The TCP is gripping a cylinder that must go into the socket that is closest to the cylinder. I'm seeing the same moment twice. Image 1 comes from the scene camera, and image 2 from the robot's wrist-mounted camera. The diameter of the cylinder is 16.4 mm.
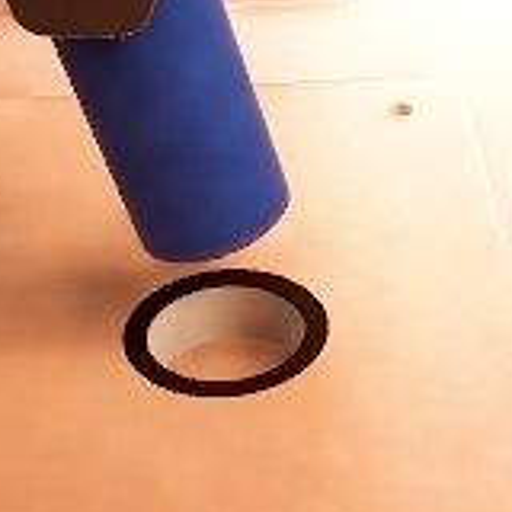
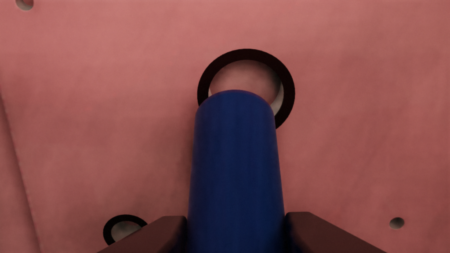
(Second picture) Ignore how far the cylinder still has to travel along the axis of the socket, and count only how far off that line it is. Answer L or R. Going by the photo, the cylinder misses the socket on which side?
L

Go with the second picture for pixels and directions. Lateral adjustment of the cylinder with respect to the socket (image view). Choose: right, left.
Right

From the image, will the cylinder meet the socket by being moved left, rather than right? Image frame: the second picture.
No

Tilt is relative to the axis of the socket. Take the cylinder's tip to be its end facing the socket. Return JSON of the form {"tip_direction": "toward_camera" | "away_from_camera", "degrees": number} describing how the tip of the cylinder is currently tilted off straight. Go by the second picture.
{"tip_direction": "toward_camera", "degrees": 14}
